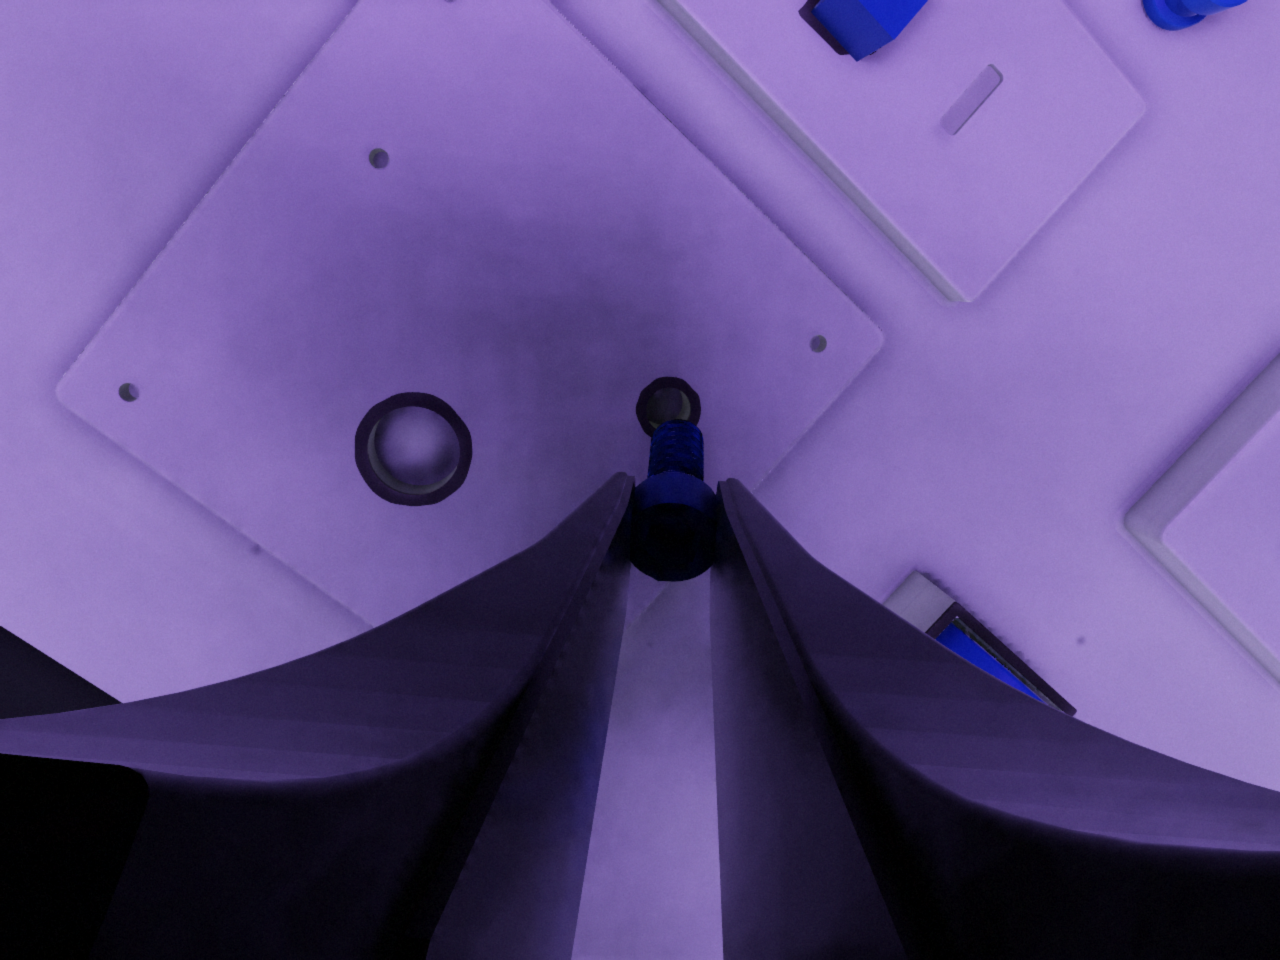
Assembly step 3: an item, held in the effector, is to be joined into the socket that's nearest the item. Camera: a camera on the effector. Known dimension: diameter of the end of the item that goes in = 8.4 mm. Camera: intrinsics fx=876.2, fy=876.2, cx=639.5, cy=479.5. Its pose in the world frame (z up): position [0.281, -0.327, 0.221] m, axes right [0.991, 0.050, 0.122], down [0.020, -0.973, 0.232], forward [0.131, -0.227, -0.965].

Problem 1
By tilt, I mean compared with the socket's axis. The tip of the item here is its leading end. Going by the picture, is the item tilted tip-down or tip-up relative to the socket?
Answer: tip-up

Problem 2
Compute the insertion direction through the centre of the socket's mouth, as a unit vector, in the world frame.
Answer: [0.00, 0.00, -1.00]

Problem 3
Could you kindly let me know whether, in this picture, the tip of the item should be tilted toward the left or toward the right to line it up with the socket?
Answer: The tip should be tilted toward the left.

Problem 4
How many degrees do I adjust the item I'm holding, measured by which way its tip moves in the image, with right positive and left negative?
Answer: -10.3°

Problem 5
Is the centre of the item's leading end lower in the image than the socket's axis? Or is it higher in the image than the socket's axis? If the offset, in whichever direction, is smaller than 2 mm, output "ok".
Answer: ok

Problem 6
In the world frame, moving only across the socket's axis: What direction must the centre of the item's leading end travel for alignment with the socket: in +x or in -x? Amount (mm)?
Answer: +x, 3.6 mm

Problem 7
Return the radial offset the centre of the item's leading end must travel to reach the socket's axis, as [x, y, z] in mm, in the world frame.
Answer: [3.6, 0.0, 0.0]

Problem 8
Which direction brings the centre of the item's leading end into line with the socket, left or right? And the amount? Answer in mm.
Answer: Right, 3.6 mm

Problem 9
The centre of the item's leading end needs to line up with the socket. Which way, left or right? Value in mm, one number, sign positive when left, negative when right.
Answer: -3.6
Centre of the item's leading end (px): (677, 440)
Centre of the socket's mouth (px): (668, 410)
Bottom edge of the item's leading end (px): (677, 463)
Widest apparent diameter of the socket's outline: 46 px
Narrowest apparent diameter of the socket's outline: 44 px
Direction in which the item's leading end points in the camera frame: [0.06, -0.52, 0.85]

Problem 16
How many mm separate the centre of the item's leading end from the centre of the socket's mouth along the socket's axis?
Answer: Unclear from nearly end-on: roughly 28 to 46 mm. A side view would settle it.
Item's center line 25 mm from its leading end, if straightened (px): (708, 476)
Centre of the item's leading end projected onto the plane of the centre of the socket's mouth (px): (650, 409)
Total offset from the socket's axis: 3.6 mm
